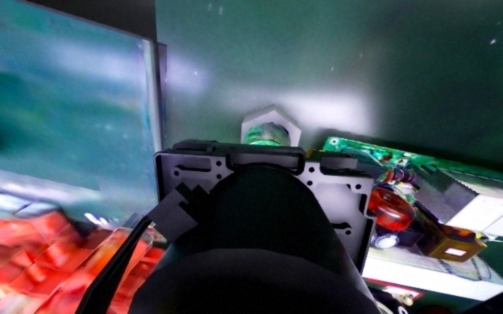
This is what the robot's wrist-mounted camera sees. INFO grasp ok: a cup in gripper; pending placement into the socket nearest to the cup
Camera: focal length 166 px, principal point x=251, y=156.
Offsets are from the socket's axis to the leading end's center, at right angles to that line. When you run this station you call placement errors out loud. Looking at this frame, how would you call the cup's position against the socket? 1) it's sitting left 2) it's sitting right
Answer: 1
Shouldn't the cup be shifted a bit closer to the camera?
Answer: No
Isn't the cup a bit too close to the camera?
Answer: Yes
